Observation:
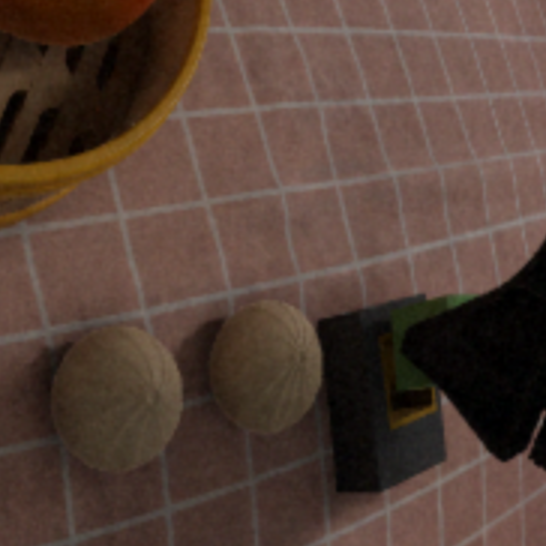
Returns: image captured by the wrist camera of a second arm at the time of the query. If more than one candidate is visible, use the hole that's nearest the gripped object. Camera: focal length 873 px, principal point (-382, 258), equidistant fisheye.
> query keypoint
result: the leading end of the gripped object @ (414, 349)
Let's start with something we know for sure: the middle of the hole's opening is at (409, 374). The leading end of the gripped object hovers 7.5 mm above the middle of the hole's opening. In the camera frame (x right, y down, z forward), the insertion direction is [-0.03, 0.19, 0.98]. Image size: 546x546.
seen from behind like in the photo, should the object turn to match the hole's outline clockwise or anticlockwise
anticlockwise
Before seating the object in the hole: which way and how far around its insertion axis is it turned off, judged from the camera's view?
clockwise 9°
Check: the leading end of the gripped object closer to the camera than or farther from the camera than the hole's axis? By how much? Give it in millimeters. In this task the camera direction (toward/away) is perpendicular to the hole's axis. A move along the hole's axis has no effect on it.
Unclear from this view: somewhere between 7.0 mm closer and 4.0 mm farther. I'd look again from closer, or from another side.
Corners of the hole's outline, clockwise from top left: (382, 341), (423, 327), (433, 405), (392, 422)
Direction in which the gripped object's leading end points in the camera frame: [-0.03, 0.20, 0.98]
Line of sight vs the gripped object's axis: 54 degrees
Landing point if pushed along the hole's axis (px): (402, 351)
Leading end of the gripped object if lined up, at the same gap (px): (421, 372)
